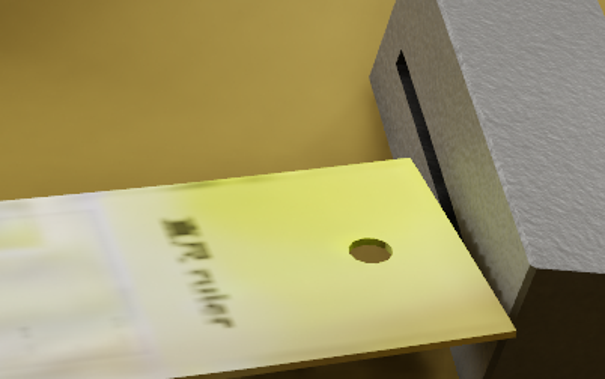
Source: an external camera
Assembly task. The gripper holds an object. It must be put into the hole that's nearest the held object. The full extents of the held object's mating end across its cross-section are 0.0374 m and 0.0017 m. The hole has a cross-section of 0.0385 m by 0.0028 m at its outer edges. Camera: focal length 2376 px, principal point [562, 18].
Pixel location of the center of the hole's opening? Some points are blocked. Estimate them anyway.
[428, 148]
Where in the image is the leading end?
[460, 242]
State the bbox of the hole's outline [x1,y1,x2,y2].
[395, 47, 464, 258]
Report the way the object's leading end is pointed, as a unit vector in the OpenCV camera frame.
[0.92, -0.06, 0.39]
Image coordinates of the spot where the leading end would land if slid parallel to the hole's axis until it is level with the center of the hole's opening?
[475, 244]
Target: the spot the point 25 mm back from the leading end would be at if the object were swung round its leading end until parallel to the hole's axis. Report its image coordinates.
[255, 225]
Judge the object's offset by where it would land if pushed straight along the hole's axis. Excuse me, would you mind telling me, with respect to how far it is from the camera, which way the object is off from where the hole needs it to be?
Too near the camera
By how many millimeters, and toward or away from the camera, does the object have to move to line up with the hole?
19.7 mm away from the camera.
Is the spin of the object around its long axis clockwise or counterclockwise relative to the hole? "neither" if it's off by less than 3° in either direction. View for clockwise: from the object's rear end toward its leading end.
Counterclockwise
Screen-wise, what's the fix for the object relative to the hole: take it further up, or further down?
Take it further up on the screen.
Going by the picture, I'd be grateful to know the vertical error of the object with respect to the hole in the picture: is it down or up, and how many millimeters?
Down, 11.1 mm
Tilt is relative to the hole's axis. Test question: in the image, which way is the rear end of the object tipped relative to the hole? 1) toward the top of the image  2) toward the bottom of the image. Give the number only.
2
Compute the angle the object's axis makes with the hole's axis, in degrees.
10
